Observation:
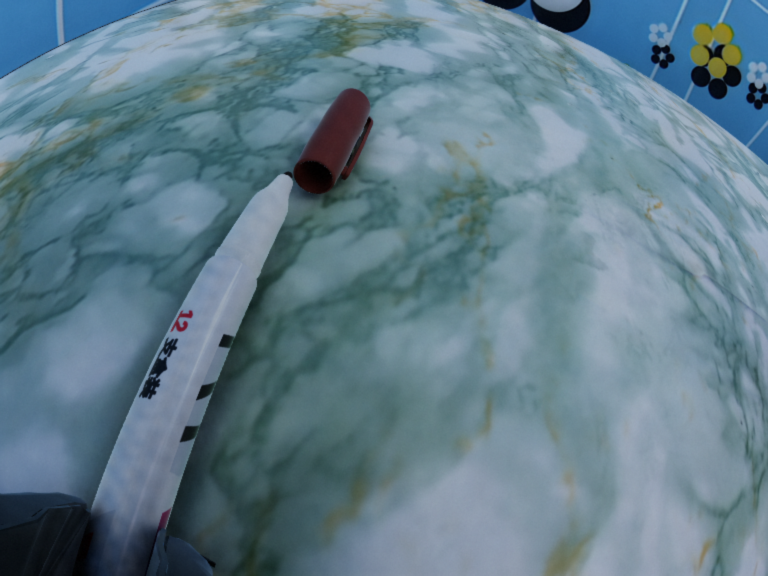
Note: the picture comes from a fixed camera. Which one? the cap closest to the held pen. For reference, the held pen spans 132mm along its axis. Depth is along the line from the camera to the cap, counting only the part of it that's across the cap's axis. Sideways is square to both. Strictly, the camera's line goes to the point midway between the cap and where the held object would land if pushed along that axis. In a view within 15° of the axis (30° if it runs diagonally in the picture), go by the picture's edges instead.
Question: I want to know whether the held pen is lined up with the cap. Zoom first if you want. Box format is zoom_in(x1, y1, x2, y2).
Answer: zoom_in(220, 120, 370, 270)
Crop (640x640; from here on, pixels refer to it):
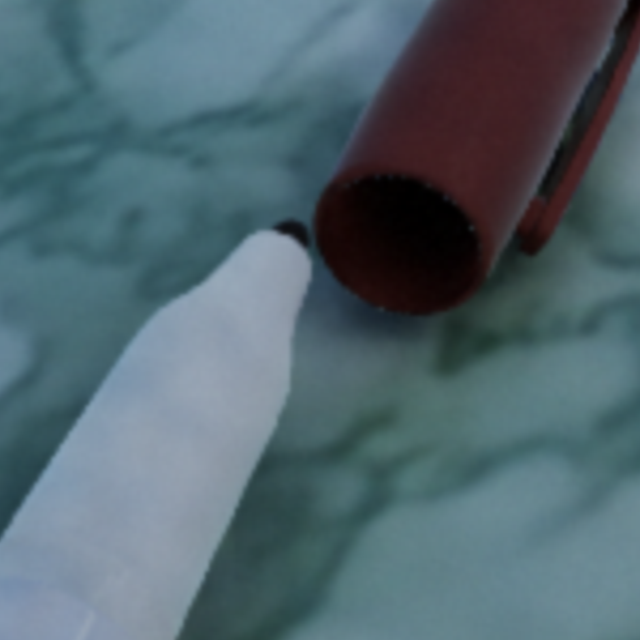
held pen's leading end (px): (297, 226)
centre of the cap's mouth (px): (399, 245)
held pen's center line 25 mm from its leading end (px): (117, 535)
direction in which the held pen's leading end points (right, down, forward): [0.15, -0.75, 0.65]
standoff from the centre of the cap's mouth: 0.3 cm
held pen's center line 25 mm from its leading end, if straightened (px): (111, 554)
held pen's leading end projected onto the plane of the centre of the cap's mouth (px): (317, 195)
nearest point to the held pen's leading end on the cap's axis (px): (382, 277)
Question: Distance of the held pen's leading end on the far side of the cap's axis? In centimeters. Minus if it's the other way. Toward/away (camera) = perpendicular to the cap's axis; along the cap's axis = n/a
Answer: 0.0
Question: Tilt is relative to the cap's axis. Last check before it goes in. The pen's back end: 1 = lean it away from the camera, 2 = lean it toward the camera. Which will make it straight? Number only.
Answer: 1
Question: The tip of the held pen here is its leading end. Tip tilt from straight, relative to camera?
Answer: 3° away from the camera.
